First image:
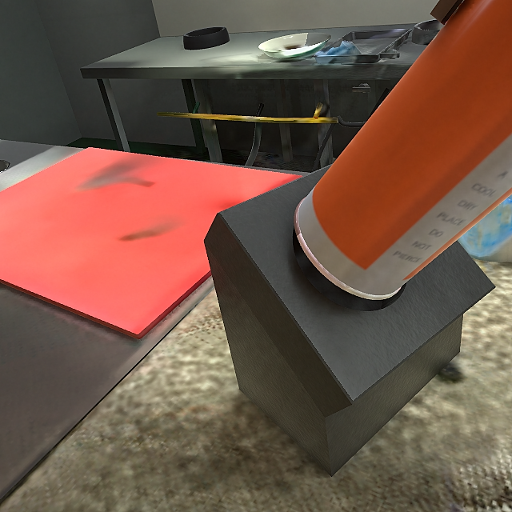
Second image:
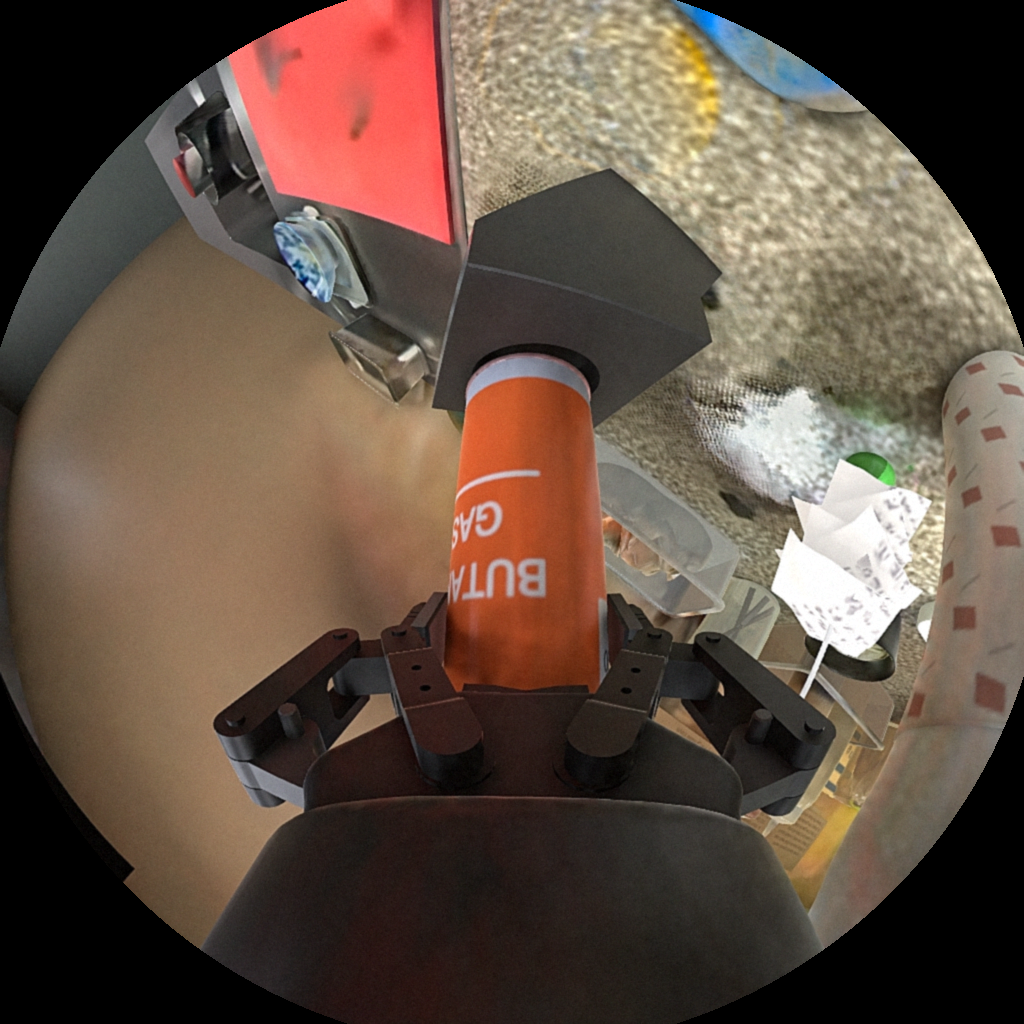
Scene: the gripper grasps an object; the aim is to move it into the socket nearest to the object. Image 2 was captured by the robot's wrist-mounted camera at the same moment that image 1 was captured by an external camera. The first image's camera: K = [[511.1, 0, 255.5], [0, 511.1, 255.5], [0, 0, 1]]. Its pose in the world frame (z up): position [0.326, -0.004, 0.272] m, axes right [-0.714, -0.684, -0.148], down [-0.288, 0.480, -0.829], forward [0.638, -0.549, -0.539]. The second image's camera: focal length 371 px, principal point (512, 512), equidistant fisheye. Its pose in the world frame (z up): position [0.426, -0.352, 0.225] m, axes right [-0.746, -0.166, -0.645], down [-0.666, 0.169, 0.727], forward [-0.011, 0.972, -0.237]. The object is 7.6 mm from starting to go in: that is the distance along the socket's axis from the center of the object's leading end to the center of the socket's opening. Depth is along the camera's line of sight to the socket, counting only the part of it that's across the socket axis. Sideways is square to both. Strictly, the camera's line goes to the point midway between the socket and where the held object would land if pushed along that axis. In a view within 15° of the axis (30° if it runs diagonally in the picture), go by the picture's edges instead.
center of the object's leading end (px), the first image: (348, 245)
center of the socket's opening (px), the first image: (352, 251)
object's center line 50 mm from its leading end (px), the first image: (415, 176)
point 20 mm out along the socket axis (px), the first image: (371, 231)
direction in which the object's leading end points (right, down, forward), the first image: [-0.47, 0.59, 0.66]
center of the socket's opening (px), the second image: (535, 380)
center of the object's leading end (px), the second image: (528, 397)
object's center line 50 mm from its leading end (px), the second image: (528, 479)
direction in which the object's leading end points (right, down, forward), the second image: [0.02, -0.91, 0.41]
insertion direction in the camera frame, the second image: [0.04, -0.98, 0.18]
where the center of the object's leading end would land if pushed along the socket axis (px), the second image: (528, 385)
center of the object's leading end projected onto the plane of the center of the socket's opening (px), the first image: (341, 252)

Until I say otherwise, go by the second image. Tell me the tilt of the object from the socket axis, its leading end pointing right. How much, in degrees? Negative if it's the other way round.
-2

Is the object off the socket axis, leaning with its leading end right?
no

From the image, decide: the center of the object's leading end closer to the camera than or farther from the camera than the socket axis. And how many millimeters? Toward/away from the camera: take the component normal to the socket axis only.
farther, 5.1 mm

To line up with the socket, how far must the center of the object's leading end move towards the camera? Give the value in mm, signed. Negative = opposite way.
+5.1

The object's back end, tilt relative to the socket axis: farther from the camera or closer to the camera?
closer

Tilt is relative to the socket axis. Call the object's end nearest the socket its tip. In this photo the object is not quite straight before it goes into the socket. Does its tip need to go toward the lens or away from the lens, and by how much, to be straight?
Toward the lens, 14°

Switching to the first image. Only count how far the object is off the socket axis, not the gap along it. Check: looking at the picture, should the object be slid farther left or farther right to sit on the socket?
Farther right

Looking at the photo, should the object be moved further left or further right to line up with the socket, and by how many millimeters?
Further right, 3.3 mm
